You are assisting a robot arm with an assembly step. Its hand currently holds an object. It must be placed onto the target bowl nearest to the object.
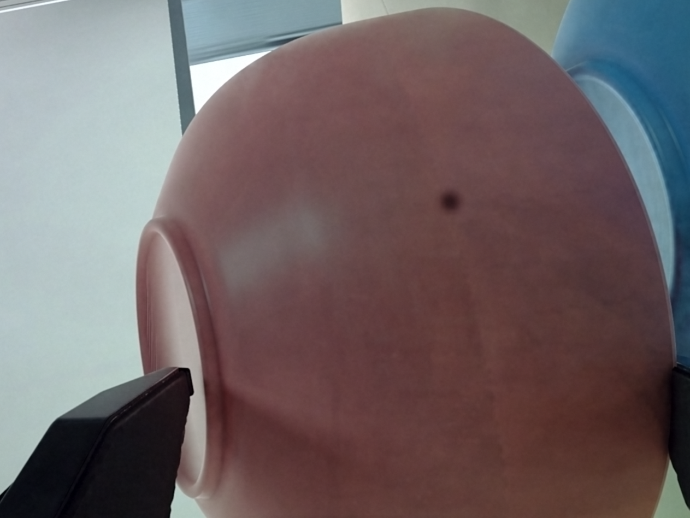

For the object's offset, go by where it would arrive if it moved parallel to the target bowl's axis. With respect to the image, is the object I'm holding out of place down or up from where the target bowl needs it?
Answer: down

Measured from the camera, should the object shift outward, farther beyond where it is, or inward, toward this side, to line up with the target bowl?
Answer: Inward

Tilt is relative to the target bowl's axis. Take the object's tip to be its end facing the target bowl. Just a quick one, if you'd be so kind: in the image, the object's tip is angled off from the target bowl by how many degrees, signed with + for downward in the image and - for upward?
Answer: +3°

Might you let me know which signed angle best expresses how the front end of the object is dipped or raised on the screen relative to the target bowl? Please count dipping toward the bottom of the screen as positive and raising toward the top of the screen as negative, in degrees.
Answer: +3°

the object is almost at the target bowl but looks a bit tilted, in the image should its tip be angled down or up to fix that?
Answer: its tip should be angled up.

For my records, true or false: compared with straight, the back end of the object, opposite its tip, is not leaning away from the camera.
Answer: True

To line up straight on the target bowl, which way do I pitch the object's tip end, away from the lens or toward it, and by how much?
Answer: Toward the lens, 24°

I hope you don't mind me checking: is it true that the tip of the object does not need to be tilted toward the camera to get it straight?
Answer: No
